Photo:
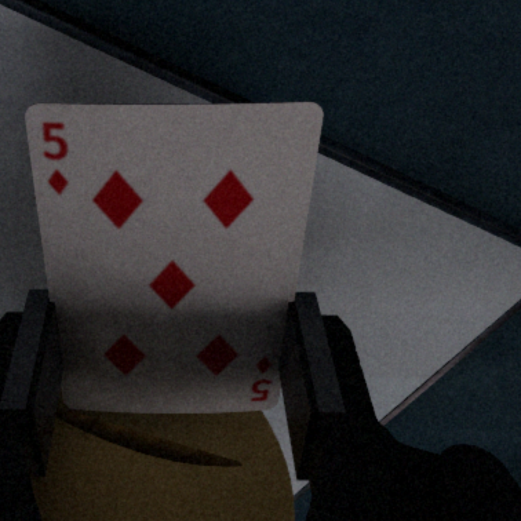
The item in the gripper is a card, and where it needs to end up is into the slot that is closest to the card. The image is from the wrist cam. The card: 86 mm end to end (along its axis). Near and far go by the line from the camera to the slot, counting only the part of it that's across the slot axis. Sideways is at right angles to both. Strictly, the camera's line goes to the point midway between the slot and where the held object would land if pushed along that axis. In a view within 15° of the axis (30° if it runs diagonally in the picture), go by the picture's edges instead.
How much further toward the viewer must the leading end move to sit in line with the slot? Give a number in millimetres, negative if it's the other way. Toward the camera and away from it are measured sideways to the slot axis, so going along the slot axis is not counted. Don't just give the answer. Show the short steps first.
Leading end at (170, 410), slot at (145, 443)
Gap along the axis ≈ 13.5 mm
Pushed straight in, it lands at (147, 438)
Its miss has a component of 4.9 px away from the viewer
Scale that way ≈ 2.87 px/mm
Offset = 4.9 / 2.87 = 1.7 mm
So: +1.7
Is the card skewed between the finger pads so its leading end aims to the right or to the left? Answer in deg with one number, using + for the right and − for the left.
0
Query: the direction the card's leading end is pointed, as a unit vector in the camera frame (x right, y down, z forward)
[0.00, 0.79, 0.61]
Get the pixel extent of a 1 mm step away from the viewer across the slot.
2.9
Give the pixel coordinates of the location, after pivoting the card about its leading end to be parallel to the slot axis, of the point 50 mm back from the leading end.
(275, 281)
